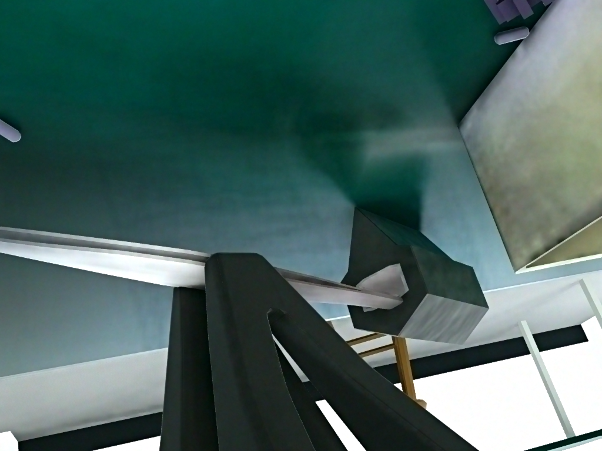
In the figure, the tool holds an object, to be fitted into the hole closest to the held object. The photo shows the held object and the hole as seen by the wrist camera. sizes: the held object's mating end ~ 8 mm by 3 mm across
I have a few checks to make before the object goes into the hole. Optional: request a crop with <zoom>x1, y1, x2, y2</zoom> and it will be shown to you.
<zoom>300, 220, 460, 380</zoom>
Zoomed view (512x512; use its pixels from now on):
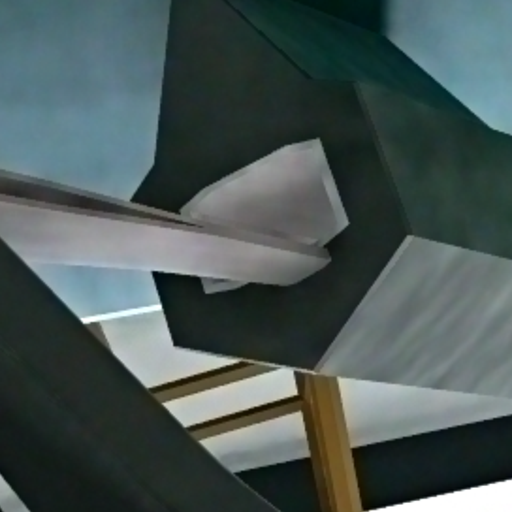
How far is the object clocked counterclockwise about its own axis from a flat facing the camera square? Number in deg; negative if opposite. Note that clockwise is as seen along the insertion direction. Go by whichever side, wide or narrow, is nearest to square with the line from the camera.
33
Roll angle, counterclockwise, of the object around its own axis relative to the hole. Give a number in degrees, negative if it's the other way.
2
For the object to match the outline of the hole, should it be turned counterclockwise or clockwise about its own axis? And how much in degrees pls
2 degrees clockwise
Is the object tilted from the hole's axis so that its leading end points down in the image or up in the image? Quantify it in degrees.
1 degree up
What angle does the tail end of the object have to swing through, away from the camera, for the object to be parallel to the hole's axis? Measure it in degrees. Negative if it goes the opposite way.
-5
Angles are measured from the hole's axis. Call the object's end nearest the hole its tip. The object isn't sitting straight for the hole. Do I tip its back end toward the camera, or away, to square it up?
Toward
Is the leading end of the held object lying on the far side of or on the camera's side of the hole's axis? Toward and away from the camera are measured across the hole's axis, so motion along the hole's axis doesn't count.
Camera's side
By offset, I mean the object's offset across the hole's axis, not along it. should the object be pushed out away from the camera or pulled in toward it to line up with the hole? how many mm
pushed out away from the camera, 5.7 mm
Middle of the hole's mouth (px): (261, 216)
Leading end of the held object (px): (306, 267)
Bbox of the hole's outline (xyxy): [187, 141, 340, 291]
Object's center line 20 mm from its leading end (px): (159, 243)
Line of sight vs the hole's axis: 32 degrees
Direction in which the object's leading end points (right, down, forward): [0.69, 0.18, 0.70]
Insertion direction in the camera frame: [0.62, 0.19, 0.76]
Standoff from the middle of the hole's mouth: 0.3 mm
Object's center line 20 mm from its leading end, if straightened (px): (178, 241)
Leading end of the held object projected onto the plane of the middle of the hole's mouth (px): (308, 267)
